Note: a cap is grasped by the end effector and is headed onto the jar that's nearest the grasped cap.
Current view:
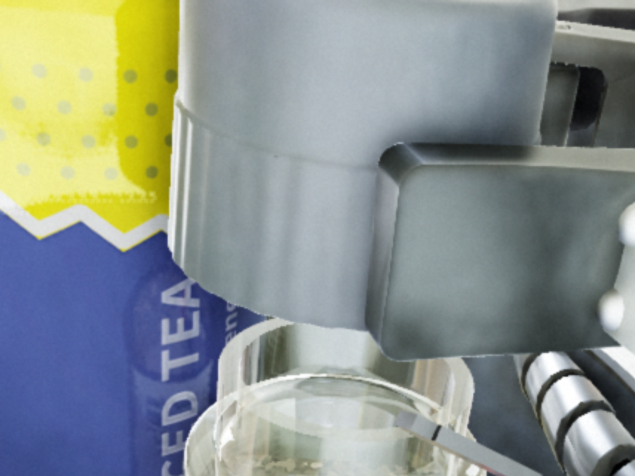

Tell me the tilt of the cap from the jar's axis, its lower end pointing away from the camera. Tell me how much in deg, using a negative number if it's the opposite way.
1.1
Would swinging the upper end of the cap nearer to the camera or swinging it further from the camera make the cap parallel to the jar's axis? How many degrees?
Further, 1.1°
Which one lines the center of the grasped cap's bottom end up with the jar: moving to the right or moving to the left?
Right
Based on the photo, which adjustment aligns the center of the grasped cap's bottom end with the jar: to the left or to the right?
Right
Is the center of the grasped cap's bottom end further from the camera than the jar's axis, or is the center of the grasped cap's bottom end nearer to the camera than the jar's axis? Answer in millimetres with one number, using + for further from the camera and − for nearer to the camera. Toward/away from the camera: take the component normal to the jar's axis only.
4.1
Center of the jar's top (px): (349, 368)
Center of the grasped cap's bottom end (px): (351, 247)
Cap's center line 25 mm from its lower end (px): (368, 44)
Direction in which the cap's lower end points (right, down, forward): [-0.13, 0.86, 0.49]
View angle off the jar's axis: 60.0°
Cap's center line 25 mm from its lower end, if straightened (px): (372, 44)
